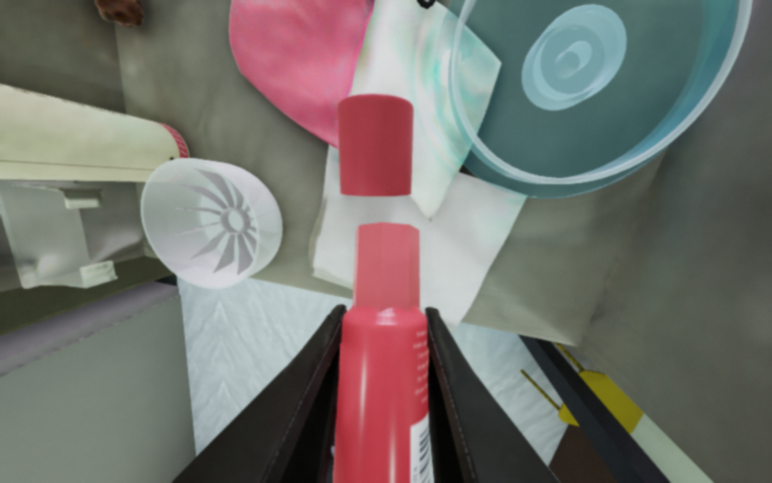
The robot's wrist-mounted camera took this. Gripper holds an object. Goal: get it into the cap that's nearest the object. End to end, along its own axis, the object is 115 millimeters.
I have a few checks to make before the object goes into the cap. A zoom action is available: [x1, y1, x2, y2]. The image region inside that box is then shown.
[230, 83, 630, 483]
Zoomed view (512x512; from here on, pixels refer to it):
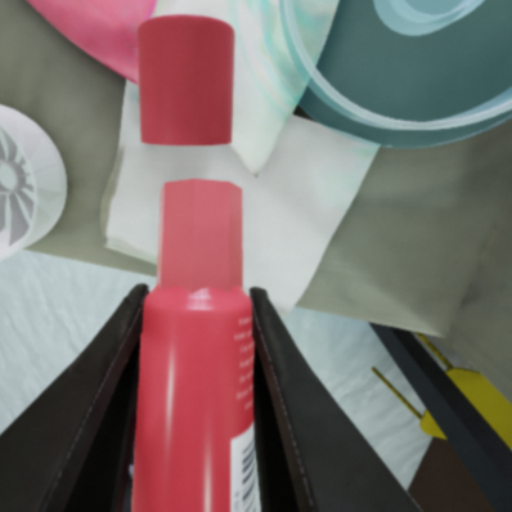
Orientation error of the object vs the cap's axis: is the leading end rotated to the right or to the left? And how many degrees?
1.4 deg right
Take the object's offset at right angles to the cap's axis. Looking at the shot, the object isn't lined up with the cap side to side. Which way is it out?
Right
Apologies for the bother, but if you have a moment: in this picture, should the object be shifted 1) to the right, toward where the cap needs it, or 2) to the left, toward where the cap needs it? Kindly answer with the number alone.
2
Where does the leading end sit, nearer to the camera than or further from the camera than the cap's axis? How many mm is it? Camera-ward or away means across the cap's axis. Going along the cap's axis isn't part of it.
Can't tell exactly from this view: probably between 21 mm nearer and 4 mm further. I'd look again from closer, or from another side.
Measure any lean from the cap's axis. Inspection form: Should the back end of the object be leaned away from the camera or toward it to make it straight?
The back end should be leaned 25.9° away from the camera.
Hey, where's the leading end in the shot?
(200, 188)
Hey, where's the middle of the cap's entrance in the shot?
(186, 141)
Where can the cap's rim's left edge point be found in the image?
(143, 141)
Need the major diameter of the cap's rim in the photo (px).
85
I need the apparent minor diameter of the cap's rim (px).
7
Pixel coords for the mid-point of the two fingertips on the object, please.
(199, 297)
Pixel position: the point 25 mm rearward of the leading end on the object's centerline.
(199, 262)
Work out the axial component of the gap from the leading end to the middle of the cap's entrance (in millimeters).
15
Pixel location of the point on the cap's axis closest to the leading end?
(186, 180)
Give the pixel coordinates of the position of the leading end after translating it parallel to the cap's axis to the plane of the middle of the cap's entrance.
(201, 144)
